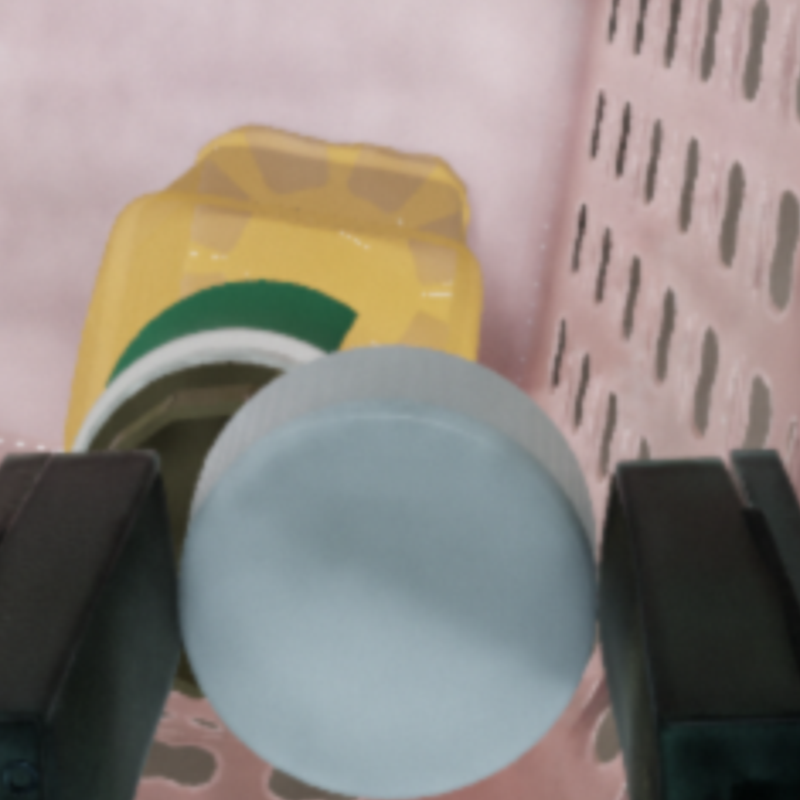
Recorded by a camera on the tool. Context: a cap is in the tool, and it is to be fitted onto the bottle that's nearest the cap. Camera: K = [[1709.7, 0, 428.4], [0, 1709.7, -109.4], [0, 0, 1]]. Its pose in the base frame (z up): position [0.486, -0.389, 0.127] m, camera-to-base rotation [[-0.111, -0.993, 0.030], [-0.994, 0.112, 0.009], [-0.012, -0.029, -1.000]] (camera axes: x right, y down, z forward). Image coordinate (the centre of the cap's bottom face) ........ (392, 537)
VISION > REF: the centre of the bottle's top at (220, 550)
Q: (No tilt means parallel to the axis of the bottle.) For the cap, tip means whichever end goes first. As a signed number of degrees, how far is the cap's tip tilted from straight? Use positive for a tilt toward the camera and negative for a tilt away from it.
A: +8.2°

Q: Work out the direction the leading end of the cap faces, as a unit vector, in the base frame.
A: [0.14, -0.02, -0.99]

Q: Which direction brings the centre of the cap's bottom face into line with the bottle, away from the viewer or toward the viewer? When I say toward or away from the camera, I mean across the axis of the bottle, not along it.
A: away

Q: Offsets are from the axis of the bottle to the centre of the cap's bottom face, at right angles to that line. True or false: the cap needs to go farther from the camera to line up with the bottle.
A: True

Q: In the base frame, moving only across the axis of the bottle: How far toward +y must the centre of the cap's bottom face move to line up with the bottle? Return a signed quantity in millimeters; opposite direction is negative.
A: 21

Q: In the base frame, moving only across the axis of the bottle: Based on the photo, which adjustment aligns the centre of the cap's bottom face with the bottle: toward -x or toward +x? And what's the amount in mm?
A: 8 mm -x

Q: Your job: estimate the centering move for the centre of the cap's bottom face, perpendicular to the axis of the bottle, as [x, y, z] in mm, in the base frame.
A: [-8.3, 21.2, 0.0]

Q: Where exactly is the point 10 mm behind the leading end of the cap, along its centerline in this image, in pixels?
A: (388, 592)

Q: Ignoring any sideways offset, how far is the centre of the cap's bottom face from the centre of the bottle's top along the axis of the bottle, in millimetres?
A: 27 mm

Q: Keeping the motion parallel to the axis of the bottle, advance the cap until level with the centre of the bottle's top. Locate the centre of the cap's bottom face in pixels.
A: (400, 454)

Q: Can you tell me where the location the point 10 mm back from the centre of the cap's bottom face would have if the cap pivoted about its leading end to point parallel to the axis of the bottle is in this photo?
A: (389, 576)
